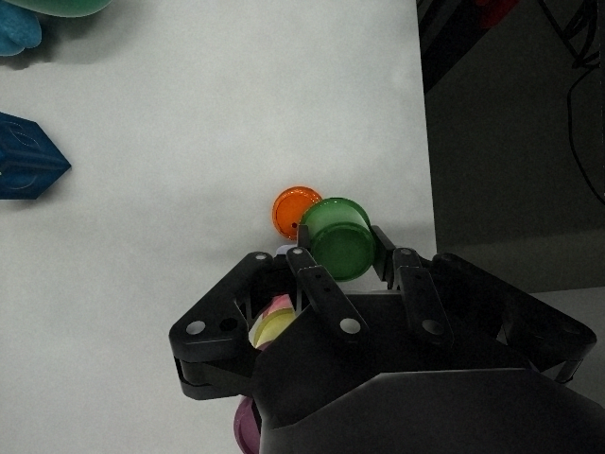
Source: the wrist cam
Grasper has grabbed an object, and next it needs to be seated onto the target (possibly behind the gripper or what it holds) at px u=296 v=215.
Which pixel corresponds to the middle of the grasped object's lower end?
(333, 231)
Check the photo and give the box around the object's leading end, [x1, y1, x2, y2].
[297, 196, 369, 262]
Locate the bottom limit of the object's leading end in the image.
(331, 262)
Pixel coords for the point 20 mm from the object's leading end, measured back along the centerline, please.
(338, 243)
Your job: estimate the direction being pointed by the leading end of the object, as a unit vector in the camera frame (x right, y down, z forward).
[-0.03, -0.39, 0.92]
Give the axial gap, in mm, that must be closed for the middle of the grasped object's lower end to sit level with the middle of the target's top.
Hard to tell from nearly end-on: roughly 0 to 16 mm. A look from the side would settle it.
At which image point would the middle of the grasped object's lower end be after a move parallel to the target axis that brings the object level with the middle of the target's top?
(332, 229)
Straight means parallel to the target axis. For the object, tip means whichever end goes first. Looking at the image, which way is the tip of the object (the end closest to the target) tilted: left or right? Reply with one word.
left
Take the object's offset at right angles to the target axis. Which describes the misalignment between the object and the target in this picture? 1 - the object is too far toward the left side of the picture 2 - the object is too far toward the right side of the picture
2
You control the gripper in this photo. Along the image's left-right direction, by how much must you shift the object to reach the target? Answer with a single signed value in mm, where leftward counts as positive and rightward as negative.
+29.4 mm
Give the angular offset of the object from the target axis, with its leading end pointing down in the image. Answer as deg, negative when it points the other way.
-17
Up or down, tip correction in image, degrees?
Down 17°
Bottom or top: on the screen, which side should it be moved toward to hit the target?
top
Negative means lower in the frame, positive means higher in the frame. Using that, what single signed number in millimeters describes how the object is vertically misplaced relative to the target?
-11.4 mm
